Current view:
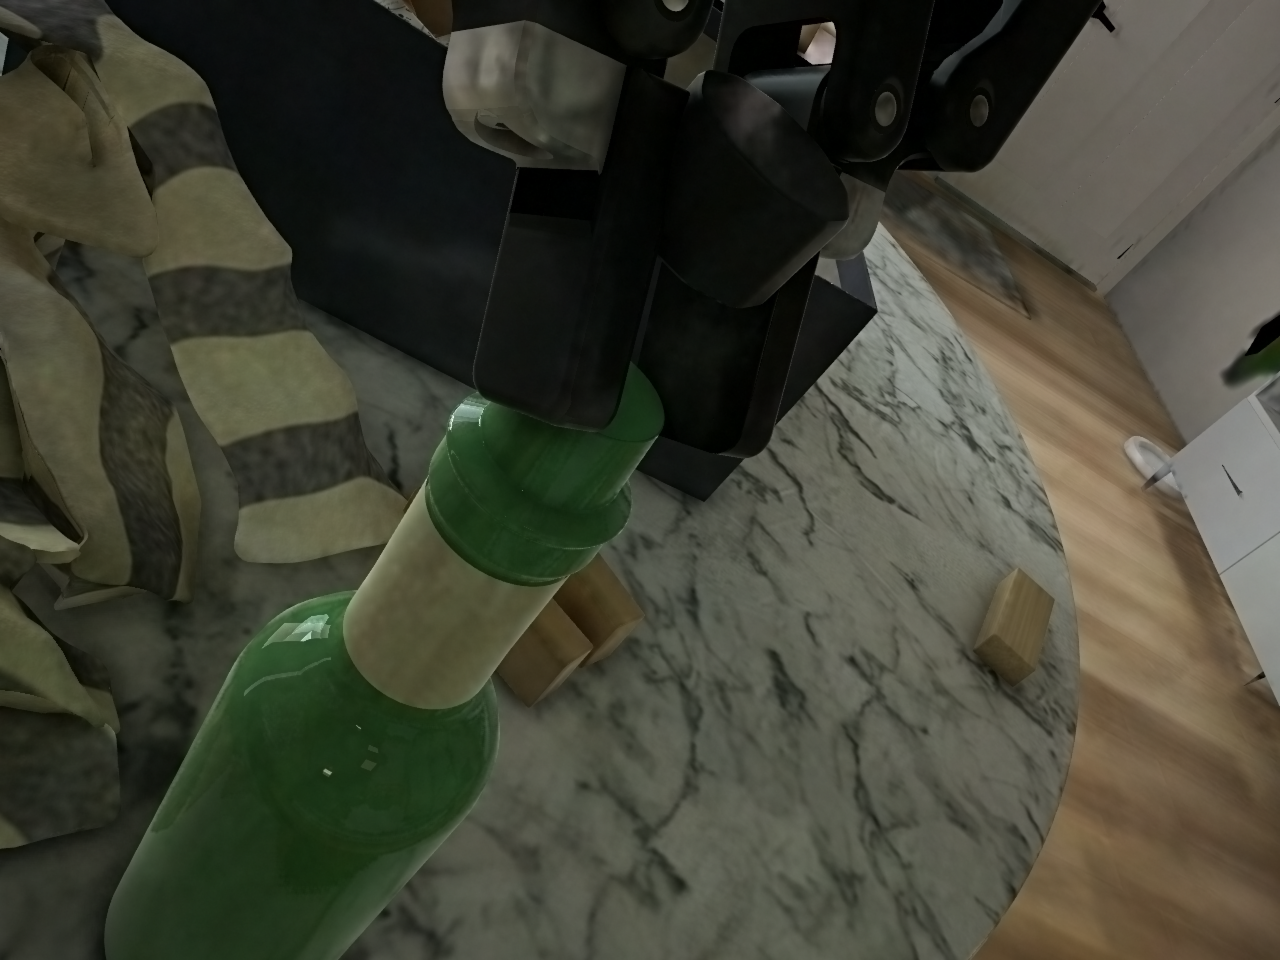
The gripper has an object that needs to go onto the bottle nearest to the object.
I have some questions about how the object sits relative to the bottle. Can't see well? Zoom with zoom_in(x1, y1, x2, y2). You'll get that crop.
zoom_in(360, 0, 940, 580)
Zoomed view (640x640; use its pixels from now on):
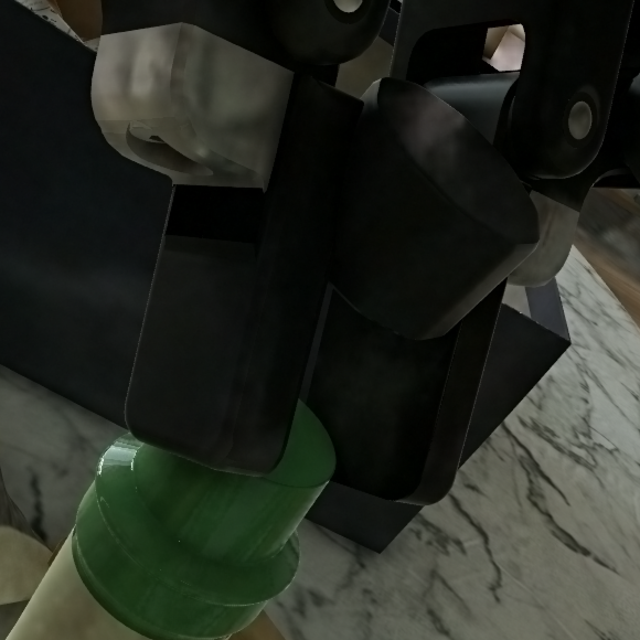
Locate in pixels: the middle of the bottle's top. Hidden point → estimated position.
[263, 423]
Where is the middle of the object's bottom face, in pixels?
[367, 259]
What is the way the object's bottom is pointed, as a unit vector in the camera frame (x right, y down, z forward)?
[-0.61, 0.54, 0.59]
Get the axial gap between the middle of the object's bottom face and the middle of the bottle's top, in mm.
22 mm
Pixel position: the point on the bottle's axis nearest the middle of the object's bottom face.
[367, 274]
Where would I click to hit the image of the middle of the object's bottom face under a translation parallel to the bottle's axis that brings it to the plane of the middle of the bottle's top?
[265, 407]
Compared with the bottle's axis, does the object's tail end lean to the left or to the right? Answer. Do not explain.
Right
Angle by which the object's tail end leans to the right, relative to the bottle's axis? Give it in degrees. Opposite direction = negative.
8
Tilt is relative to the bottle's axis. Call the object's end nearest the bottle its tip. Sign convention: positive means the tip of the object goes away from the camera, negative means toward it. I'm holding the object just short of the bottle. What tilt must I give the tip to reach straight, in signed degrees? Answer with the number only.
-3
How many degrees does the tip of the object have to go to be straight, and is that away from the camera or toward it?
3°, toward the camera
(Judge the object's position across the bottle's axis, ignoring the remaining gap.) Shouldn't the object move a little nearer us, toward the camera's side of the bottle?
Yes
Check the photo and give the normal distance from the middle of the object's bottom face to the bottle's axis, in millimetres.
3 mm
